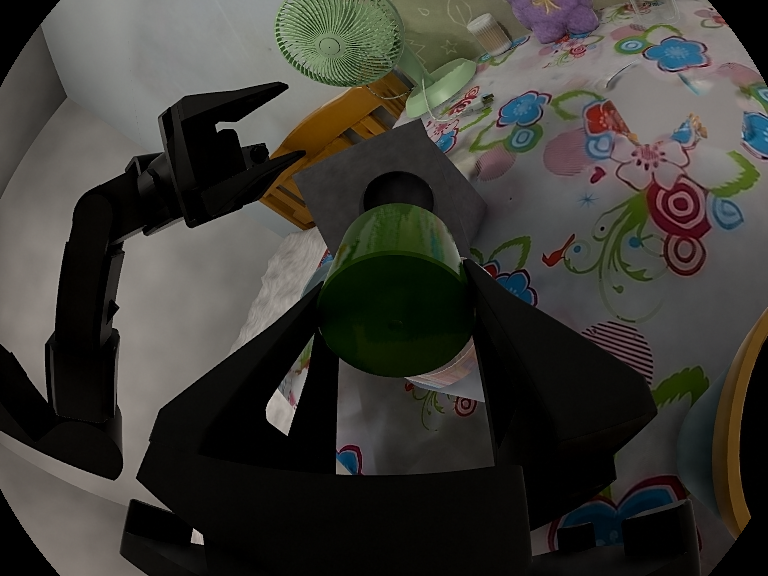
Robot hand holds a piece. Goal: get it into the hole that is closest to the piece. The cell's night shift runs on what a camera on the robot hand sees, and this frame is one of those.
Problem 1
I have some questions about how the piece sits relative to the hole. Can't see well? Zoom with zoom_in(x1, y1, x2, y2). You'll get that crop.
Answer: zoom_in(240, 130, 520, 410)
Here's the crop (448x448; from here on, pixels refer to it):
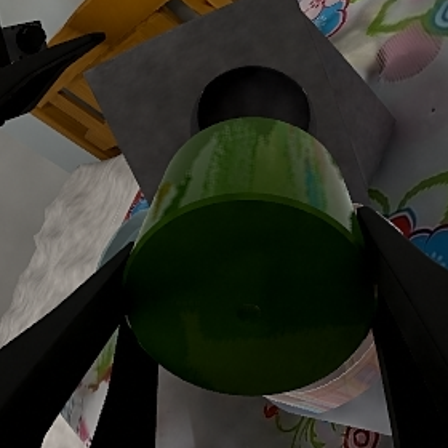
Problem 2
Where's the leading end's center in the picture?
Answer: (253, 207)
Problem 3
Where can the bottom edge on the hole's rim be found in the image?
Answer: (252, 188)
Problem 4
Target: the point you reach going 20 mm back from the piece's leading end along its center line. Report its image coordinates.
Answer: (251, 245)
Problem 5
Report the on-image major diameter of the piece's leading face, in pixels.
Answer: 186
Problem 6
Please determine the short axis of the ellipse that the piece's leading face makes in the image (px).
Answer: 166
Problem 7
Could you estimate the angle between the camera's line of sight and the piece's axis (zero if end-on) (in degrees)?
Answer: 27.1
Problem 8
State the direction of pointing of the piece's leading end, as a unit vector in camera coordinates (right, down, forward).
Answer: [0.06, -0.54, 0.84]
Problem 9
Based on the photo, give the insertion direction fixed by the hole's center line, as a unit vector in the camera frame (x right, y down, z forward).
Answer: [0.05, -0.46, 0.89]
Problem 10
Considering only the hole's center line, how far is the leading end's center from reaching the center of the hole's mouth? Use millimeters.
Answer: Can't tell exactly from nearly end-on: about 62 to 82 mm. A look from the side would help.
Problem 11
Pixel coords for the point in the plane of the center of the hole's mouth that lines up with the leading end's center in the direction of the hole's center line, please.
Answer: (254, 144)
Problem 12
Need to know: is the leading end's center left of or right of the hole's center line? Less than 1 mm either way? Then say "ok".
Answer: ok
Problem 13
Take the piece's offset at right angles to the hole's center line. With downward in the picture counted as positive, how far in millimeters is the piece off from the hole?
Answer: +6.7 mm
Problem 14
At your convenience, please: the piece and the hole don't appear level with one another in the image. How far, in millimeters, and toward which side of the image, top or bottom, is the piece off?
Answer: Toward the bottom, 6.7 mm
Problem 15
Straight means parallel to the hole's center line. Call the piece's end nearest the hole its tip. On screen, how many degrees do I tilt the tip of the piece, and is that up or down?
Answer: 5.4°, down
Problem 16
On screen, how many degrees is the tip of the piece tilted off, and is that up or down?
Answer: 5.4°, up
